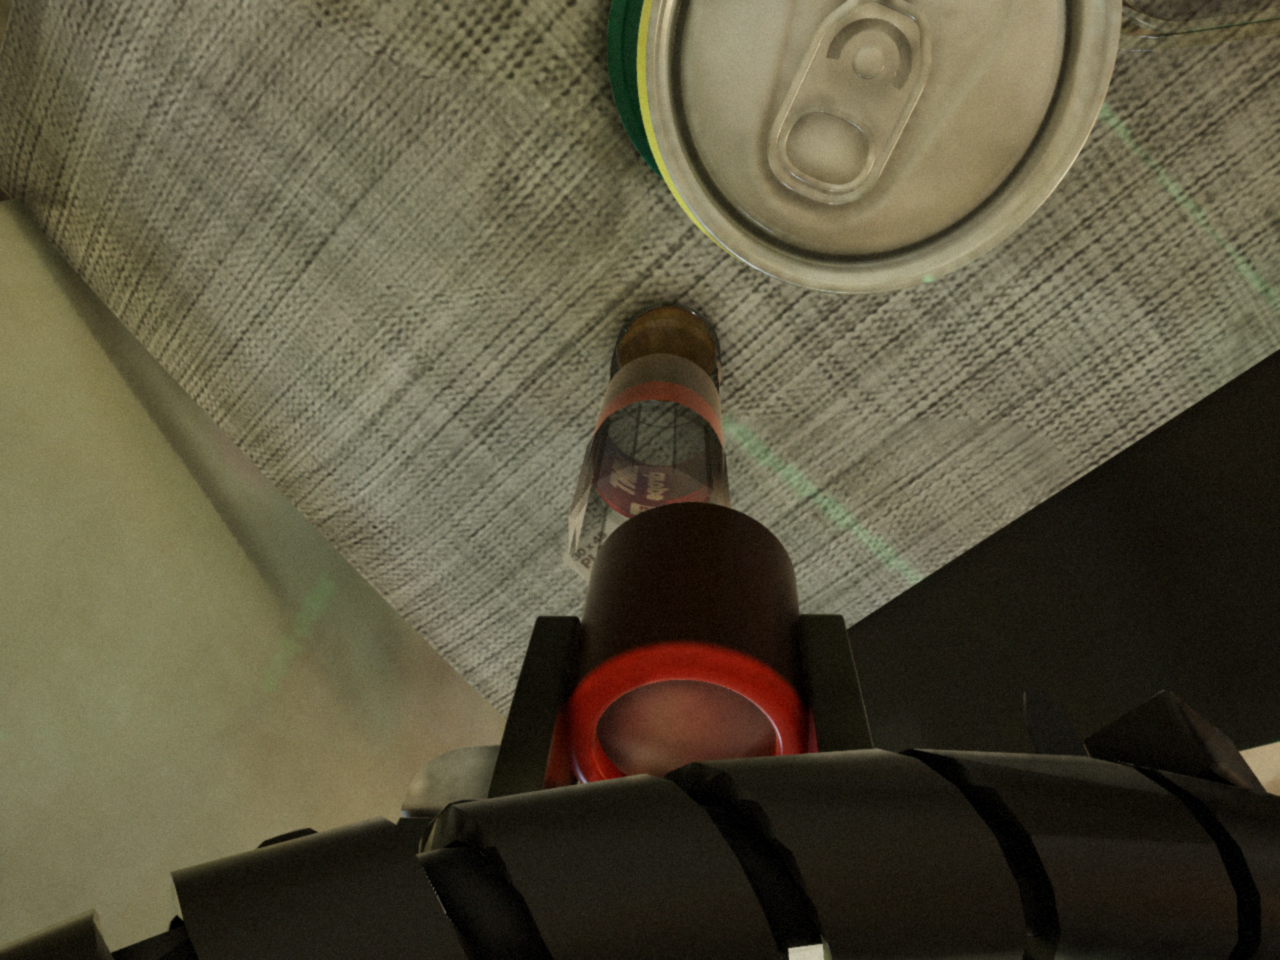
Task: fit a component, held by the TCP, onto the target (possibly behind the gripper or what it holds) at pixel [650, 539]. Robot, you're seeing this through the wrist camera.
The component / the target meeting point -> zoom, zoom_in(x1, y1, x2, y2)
zoom_in(430, 350, 920, 840)
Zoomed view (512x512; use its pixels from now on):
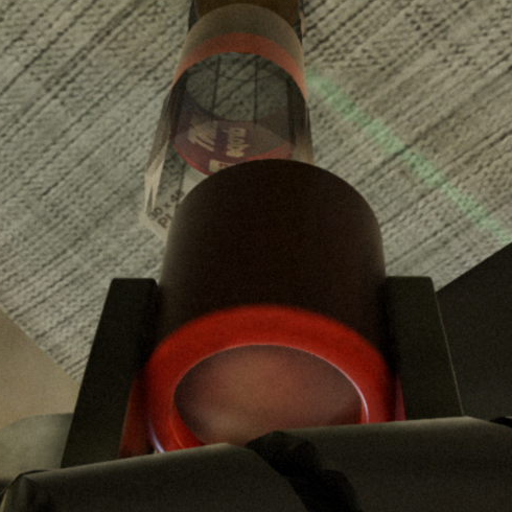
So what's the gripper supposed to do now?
Tilt the component's tail end 3.5 degrees toward the viewer, pivoting on its leading end. Move the component 8.4 mm to the left and 3.5 mm toward the viewer. Then slide it straight on.
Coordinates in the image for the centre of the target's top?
[230, 198]
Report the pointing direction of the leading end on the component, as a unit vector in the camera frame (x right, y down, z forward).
[0.06, -0.50, 0.87]
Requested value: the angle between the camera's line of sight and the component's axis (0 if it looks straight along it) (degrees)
37.3 degrees
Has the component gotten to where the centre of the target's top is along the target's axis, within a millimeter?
no
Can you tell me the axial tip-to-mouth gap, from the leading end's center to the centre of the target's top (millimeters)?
11.9 mm
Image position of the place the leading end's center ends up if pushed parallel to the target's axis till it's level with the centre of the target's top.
[273, 215]
